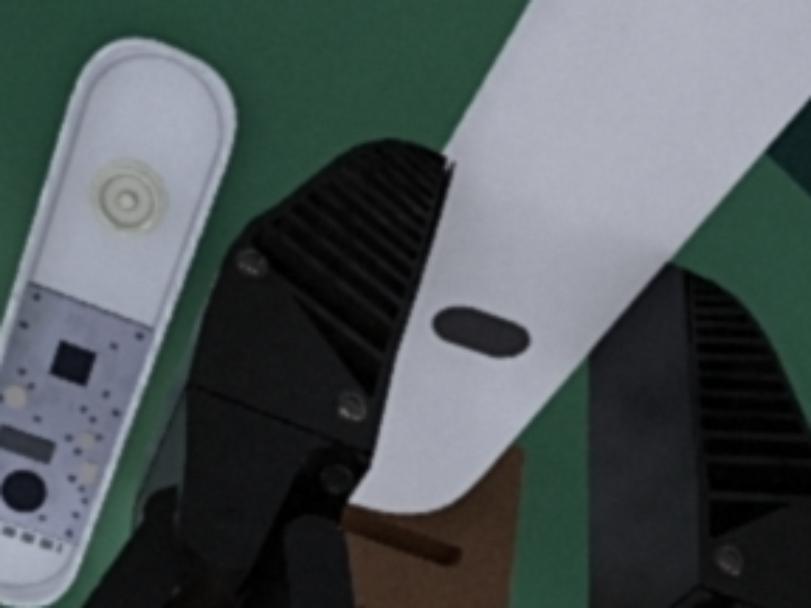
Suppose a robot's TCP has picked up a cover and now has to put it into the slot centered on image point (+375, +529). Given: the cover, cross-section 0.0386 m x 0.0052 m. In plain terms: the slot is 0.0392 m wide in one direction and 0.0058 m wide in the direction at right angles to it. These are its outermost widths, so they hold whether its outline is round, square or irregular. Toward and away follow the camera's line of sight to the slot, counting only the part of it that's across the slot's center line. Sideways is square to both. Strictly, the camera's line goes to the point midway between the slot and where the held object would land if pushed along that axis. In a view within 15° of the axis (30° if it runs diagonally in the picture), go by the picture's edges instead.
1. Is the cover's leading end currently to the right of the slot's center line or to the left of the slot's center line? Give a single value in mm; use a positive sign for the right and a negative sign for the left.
-7.4

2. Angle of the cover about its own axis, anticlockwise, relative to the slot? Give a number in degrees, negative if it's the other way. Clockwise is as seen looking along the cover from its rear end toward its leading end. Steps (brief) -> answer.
Across its leading end, its midline runs from (305, 484) to (398, 511)
Matched to the slot, that would run from (306, 480) to (398, 514)
So it's rolled about 5° anticlockwise
Final answer: 5

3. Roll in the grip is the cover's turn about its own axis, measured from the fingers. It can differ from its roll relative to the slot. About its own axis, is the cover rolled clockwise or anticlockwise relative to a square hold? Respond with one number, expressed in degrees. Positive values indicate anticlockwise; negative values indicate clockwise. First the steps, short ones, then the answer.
Across its leading end, its midline runs from (305, 484) to (398, 511)
Square in the fingers, that would run from (306, 480) to (398, 515)
So it's rolled about 6° anticlockwise
Final answer: 6

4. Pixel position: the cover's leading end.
(352, 498)

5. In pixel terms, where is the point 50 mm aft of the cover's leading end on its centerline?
(458, 352)

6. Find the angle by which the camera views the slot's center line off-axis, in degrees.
37°

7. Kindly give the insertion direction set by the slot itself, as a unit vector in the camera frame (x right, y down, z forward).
[-0.37, 0.50, 0.78]

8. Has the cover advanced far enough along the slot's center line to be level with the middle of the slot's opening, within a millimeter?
No

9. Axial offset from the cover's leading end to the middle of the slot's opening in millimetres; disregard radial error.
3.9 mm

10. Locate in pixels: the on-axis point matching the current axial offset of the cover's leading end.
(382, 520)

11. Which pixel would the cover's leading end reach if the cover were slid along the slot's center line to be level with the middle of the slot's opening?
(346, 507)
